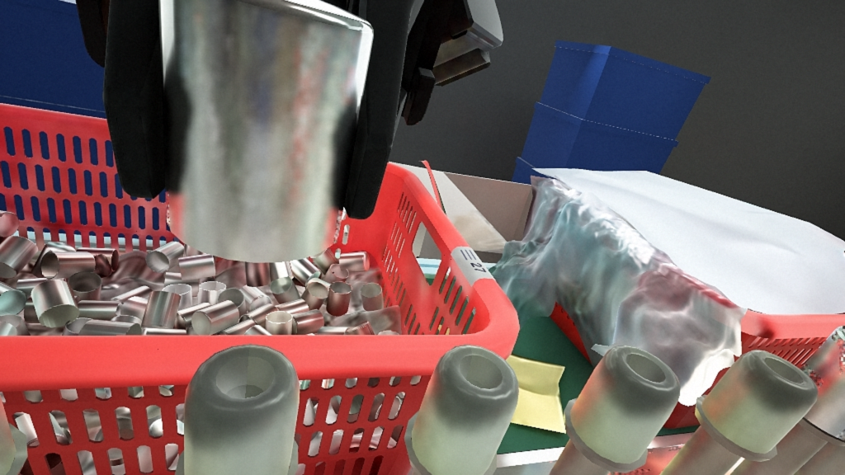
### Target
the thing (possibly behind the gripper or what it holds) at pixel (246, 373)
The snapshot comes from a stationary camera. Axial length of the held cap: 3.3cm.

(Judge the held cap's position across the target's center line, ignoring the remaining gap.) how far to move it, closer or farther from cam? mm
closer, 2.2 mm

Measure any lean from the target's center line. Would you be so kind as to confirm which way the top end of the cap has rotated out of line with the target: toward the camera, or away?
Toward

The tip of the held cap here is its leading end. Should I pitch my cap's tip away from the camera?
No.

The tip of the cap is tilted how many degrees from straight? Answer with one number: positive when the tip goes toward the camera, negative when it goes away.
-2°
